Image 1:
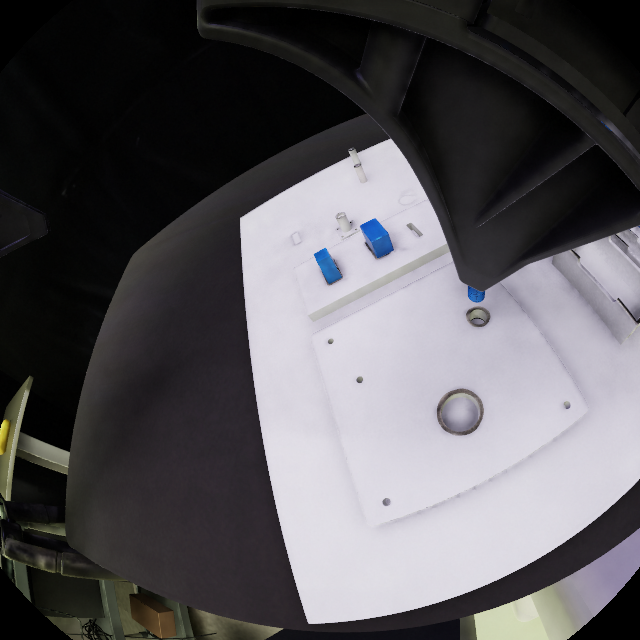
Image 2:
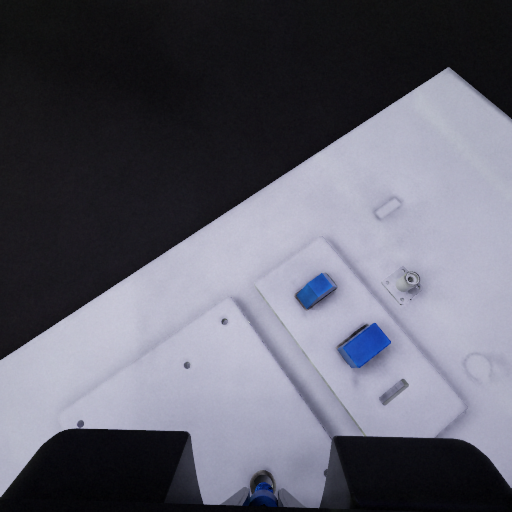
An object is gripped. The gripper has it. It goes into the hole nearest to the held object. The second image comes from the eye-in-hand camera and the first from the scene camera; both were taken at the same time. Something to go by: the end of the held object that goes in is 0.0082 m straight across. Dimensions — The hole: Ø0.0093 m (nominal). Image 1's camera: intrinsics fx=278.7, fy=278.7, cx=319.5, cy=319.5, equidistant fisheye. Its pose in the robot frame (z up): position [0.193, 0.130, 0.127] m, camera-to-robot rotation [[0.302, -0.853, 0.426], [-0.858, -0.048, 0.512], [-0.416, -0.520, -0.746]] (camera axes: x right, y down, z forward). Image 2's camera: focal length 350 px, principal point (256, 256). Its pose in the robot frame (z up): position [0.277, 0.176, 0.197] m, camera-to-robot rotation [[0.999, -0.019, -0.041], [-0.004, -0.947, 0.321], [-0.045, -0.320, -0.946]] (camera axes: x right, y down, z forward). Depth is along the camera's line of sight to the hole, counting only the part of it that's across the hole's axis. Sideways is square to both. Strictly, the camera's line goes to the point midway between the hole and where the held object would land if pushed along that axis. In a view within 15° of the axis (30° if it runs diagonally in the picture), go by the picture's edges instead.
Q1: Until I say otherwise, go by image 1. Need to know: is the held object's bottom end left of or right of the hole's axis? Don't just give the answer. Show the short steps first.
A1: Leading end at (476, 295), hole at (478, 316)
Gap along the axis ≈ 16.3 mm
Pushed straight in, it lands at (475, 314)
Its miss has a component of 3.1 px left
Scale that way ≈ 1.88 px/mm
Offset = 3.1 / 1.88 = 1.6 mm
Answer: left
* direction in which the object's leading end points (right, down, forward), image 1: [0.43, 0.52, 0.74]
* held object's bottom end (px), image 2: (263, 492)
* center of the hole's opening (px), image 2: (262, 485)
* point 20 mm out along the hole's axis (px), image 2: (261, 499)
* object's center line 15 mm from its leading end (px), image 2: (263, 503)
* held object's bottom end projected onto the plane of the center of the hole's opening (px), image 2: (264, 481)
